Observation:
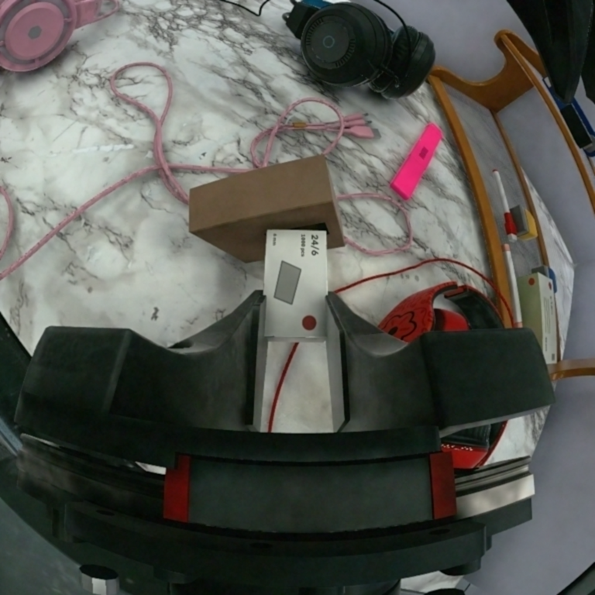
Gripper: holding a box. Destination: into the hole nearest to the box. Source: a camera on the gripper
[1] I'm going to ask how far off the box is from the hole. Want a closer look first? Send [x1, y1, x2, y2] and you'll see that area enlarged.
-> [180, 150, 410, 380]
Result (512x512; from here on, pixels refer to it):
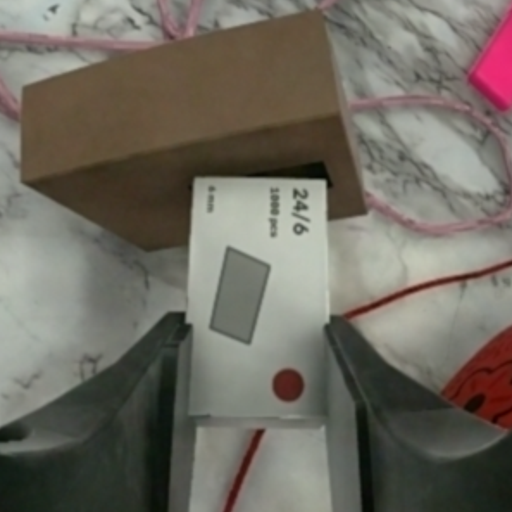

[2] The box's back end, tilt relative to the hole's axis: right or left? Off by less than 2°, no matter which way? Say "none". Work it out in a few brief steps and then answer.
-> Leading end at (259, 193)
50 mm back along its center line: (255, 401)
If it were straight, that would be at (283, 404)
The difference has a component of 26.2 px left
At about 4.53 px/mm, that's 26.2 / 4.53 = 5.8 mm
Its back end leans asin(5.8 / 50) = 7° that way, so its leading end points right
Final answer: left

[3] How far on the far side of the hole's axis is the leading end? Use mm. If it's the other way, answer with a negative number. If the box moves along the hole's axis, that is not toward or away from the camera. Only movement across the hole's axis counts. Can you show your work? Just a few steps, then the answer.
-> Leading end at (259, 193), hole at (262, 186)
Gap along the axis ≈ 5.7 mm
Pushed straight in, it lands at (257, 171)
Its miss has a component of 14.9 px closer to the camera
Scale that way ≈ 1.42 px/mm
Offset = 14.9 / 1.42 = 10.5 mm
Final answer: -10.5

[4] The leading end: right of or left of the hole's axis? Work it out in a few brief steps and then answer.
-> Leading end at (259, 193), hole at (262, 186)
Gap along the axis ≈ 5.7 mm
Pushed straight in, it lands at (257, 171)
Its miss has a component of 4.1 px left
Scale that way ≈ 4.01 px/mm
Offset = 4.1 / 4.01 = 1.0 mm
Final answer: left

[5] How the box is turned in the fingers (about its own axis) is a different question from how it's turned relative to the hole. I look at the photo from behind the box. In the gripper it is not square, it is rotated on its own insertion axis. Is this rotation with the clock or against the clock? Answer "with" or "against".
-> with

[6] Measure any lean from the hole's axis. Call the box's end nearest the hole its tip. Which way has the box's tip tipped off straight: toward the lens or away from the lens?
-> Away from the lens, by 9°.

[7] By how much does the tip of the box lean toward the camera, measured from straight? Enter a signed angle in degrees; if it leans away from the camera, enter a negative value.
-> -9°

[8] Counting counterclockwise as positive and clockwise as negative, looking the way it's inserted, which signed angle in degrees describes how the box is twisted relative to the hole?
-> -15°

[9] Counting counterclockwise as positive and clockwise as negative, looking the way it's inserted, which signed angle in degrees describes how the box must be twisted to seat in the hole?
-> 15°

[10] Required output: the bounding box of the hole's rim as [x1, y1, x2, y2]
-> [186, 160, 333, 209]

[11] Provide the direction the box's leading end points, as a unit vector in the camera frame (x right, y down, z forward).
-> [0.02, -0.96, 0.29]

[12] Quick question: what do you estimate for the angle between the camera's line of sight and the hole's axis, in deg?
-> 70
